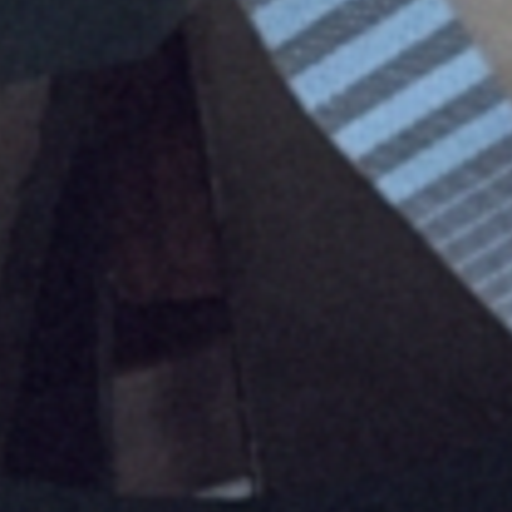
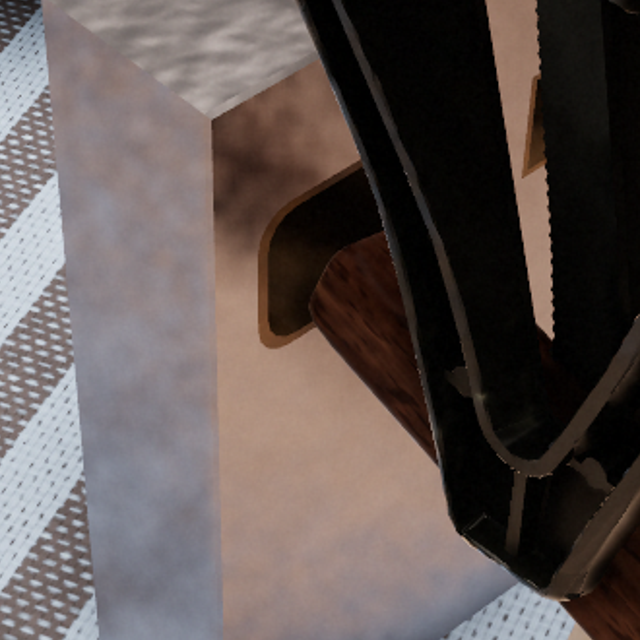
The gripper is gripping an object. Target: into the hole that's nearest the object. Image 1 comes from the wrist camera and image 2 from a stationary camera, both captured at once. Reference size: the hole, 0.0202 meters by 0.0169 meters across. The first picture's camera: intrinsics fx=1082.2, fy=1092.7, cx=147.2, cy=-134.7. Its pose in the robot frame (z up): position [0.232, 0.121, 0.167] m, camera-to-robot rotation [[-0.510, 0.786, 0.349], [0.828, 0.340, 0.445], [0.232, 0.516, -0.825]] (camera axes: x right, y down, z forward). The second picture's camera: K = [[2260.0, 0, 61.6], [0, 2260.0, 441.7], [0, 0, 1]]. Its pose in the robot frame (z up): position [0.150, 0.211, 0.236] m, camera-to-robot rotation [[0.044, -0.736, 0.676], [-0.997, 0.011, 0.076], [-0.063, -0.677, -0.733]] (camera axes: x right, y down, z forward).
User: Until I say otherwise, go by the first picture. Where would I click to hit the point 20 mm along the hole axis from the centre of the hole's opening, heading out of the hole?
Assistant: [139, 179]
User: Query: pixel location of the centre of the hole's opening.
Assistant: [163, 287]
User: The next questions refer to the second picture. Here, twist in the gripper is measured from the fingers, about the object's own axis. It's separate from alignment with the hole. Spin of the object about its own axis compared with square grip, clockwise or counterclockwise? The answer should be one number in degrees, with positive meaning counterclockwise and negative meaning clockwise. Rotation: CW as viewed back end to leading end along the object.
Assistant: 0
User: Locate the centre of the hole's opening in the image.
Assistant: [345, 240]
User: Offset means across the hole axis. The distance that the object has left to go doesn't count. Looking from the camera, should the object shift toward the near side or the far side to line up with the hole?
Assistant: Far side
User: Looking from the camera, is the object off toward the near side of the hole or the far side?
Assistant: Near side
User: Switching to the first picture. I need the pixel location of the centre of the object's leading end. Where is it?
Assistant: [179, 274]
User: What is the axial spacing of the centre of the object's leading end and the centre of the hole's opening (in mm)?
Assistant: 4.9
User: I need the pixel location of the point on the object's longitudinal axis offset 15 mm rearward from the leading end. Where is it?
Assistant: [160, 167]
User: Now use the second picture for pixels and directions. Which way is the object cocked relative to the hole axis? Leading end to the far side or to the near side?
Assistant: near side
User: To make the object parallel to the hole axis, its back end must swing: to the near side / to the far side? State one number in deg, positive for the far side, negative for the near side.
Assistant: -10
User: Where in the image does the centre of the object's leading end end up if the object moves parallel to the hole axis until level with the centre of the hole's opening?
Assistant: [330, 231]
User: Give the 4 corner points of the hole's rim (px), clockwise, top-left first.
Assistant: [268, 223], [423, 129], [415, 256], [268, 349]
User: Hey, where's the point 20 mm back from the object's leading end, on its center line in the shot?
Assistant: [497, 406]
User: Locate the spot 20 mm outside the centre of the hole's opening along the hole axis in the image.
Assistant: [490, 348]
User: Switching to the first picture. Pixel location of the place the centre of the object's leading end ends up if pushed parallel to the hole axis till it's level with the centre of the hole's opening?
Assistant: [184, 299]
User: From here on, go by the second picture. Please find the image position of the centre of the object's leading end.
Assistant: [365, 257]
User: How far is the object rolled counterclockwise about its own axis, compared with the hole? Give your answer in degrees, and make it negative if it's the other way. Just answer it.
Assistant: -12
